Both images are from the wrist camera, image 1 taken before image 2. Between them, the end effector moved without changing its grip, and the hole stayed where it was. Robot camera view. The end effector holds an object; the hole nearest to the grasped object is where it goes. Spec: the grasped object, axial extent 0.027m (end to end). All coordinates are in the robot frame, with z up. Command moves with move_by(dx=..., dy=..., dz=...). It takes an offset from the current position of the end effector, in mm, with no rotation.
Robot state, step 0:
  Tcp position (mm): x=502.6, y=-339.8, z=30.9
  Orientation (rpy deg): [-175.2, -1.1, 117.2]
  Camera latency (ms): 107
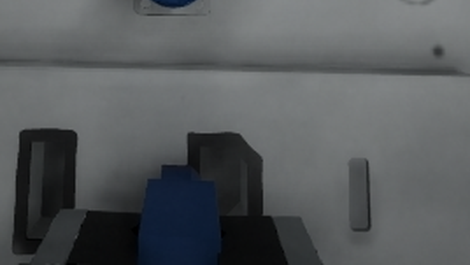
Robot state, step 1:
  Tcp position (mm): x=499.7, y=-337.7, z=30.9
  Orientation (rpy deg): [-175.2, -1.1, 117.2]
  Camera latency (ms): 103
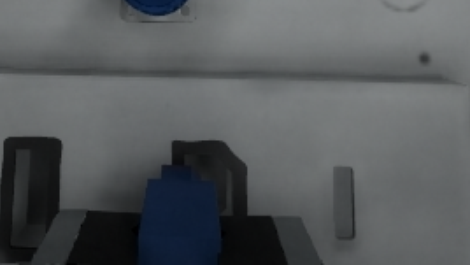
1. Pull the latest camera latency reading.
103 ms
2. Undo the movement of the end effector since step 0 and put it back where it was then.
move_by(dx=2.9, dy=-2.1, dz=0.0)
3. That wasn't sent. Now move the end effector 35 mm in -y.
move_by(dx=0.0, dy=-35.0, dz=0.0)
